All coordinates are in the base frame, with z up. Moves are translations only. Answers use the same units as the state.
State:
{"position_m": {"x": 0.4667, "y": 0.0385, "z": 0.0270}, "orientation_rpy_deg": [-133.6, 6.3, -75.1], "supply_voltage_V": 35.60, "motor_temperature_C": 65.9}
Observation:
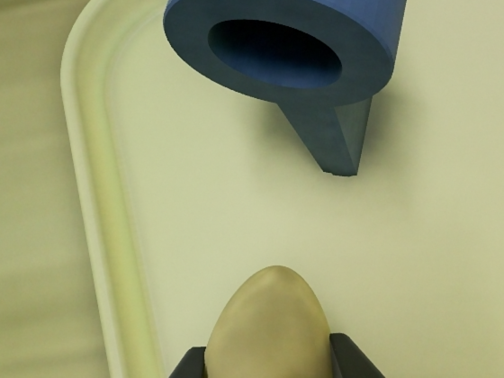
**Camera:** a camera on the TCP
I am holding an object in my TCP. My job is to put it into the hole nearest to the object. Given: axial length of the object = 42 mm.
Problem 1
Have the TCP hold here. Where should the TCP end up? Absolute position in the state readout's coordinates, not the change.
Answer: {"x": 0.4667, "y": 0.0385, "z": 0.0270}
